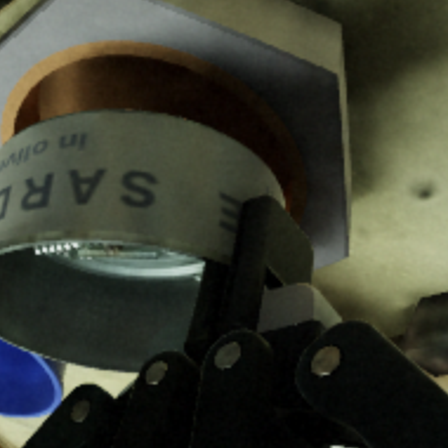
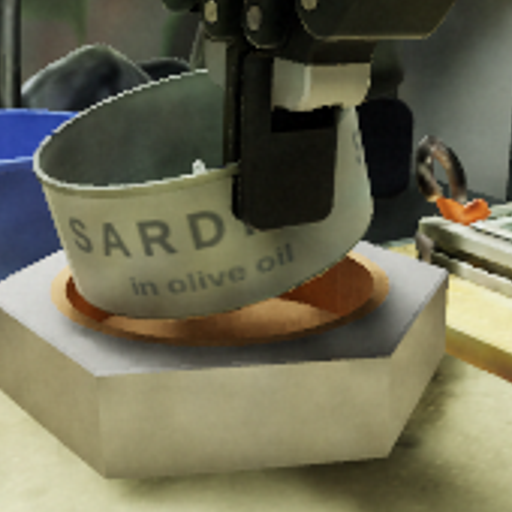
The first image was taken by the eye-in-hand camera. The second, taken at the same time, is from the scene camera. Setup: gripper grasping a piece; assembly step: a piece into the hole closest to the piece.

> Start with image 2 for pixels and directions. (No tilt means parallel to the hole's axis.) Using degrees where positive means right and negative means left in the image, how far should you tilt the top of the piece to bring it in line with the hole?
13°
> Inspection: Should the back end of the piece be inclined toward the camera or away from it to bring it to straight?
The back end should be inclined 9° away from the camera.
